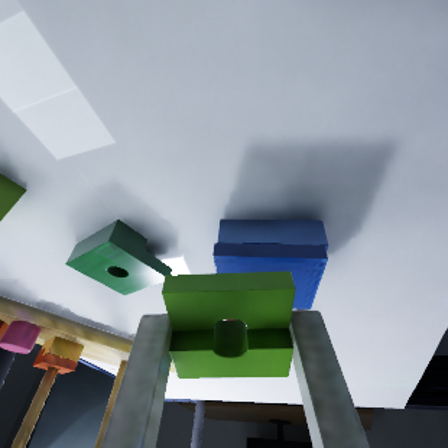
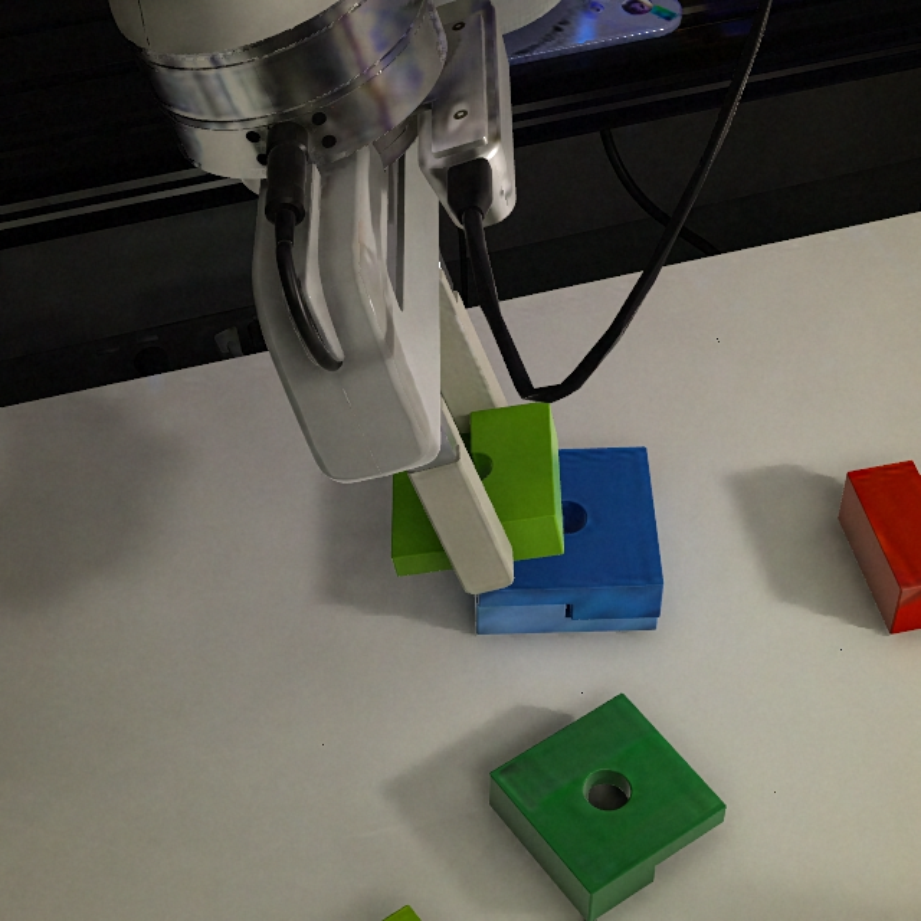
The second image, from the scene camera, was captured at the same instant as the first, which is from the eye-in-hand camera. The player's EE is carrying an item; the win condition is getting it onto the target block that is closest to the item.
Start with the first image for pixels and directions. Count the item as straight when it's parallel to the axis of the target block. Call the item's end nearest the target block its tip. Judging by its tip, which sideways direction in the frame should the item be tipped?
Right

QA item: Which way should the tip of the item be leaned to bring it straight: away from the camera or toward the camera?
The tip should be leaned 10° toward the camera.

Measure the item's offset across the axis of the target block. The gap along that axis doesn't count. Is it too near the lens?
Yes

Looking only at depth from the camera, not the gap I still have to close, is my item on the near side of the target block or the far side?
It's on the near side.

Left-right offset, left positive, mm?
22.1 mm

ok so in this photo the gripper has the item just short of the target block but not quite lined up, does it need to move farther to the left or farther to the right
farther to the right
